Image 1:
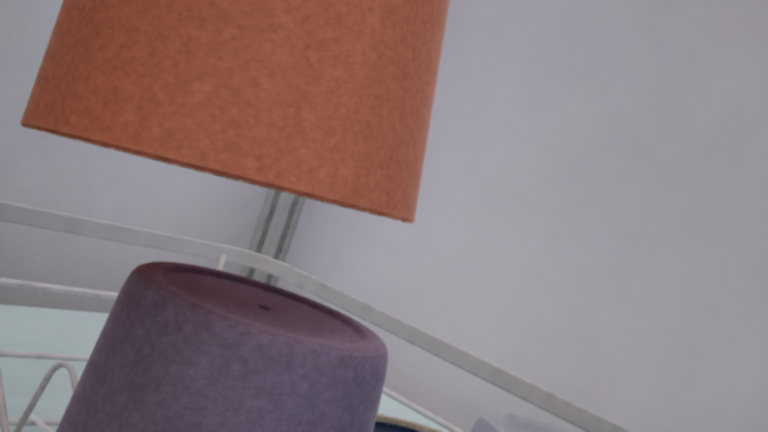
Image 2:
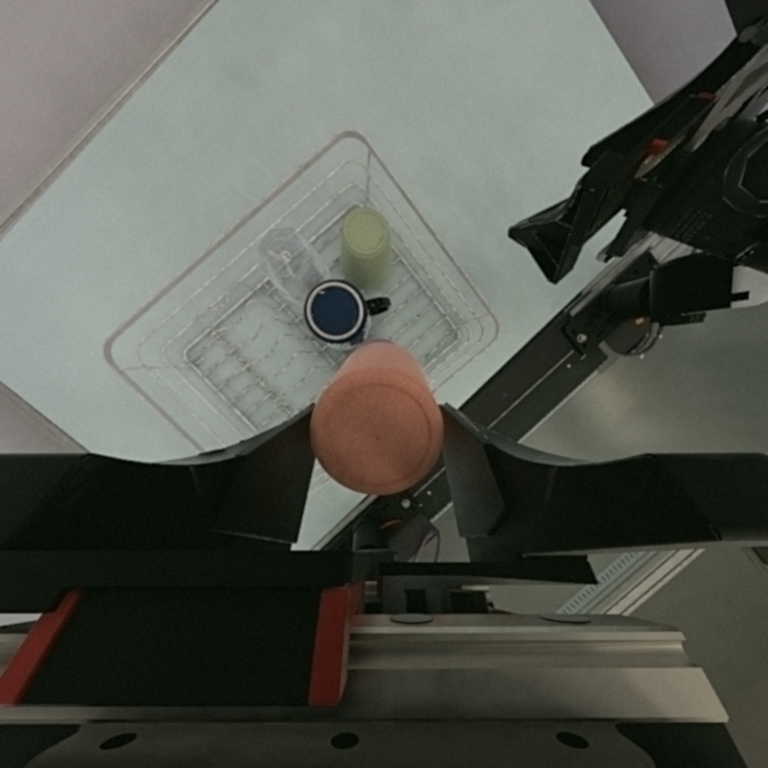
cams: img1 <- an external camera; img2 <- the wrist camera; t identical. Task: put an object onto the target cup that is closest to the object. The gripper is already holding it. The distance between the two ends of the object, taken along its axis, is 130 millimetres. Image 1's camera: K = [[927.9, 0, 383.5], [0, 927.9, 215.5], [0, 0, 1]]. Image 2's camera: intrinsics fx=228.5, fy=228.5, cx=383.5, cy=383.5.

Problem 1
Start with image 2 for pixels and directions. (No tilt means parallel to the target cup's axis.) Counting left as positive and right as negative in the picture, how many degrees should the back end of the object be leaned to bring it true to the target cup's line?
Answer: -4°
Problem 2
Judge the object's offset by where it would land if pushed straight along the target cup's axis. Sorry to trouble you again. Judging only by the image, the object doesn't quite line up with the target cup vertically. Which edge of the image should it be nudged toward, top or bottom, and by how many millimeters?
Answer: Top, 17.6 mm
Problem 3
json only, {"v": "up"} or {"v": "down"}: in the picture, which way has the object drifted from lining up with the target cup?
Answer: {"v": "down"}
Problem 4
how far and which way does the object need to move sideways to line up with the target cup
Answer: 2.0 mm right
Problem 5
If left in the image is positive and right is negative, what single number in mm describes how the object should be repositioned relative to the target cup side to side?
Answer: -2.0 mm
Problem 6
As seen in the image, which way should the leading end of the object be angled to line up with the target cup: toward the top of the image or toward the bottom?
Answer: bottom
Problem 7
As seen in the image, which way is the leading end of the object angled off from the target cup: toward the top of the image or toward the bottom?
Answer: top
